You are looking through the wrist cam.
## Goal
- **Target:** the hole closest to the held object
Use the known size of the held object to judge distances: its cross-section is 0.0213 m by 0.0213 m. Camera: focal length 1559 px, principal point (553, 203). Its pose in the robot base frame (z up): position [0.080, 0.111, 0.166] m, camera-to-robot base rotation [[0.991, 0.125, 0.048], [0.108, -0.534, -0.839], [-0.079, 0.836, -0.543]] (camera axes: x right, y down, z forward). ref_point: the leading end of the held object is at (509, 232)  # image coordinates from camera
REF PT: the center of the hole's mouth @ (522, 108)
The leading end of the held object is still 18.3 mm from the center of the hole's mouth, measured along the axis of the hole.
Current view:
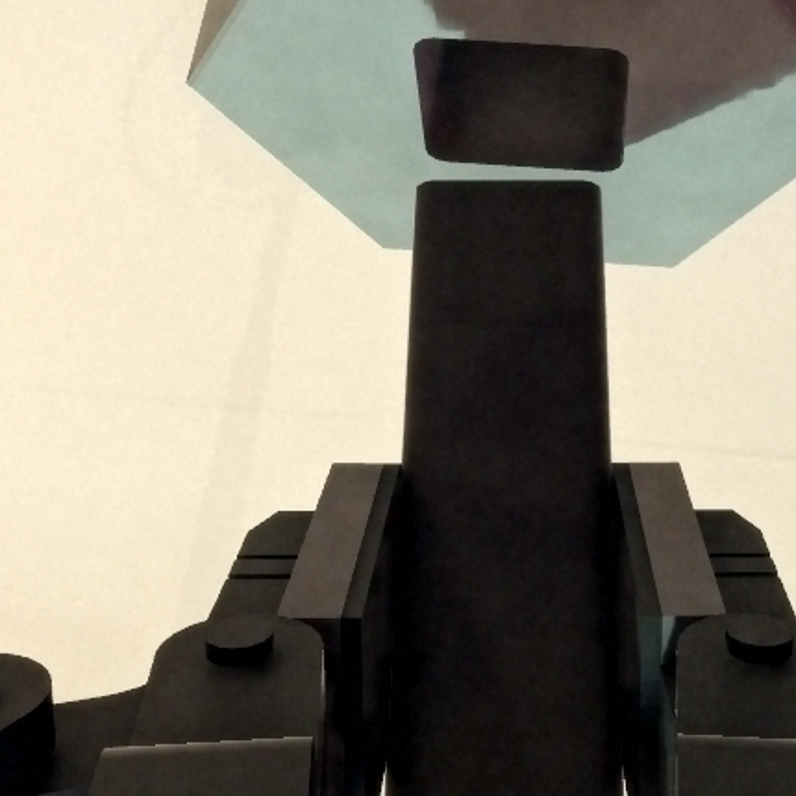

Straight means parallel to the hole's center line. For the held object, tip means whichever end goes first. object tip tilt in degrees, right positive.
-5
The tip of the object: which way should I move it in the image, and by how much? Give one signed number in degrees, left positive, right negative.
-5°
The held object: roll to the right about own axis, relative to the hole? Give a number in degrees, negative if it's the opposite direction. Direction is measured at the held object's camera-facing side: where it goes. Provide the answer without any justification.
1
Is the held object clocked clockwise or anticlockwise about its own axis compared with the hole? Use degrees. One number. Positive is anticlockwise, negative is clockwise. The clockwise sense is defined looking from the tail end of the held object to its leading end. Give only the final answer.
-1
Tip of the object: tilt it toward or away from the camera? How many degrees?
Toward, 4°
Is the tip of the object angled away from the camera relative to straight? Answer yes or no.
yes
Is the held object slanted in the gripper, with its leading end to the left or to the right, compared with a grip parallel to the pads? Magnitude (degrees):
0 deg
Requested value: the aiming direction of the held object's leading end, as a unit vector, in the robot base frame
[-0.08, -0.06, -0.99]
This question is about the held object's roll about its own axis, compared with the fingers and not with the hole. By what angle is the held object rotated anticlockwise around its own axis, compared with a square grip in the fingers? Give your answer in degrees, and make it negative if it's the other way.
0
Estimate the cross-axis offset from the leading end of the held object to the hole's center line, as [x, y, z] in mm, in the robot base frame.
[-0.1, 0.1, 0.0]
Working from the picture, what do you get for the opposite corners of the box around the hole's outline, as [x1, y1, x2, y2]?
[411, 36, 630, 173]
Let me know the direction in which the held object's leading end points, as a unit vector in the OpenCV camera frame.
[-0.01, -0.81, 0.59]
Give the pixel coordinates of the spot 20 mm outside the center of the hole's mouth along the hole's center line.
(507, 244)
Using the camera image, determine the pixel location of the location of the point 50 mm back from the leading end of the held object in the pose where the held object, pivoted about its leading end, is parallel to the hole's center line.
(462, 651)
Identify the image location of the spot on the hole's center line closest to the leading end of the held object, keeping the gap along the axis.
(508, 232)
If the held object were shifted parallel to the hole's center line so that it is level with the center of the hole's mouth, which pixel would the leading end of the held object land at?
(522, 108)
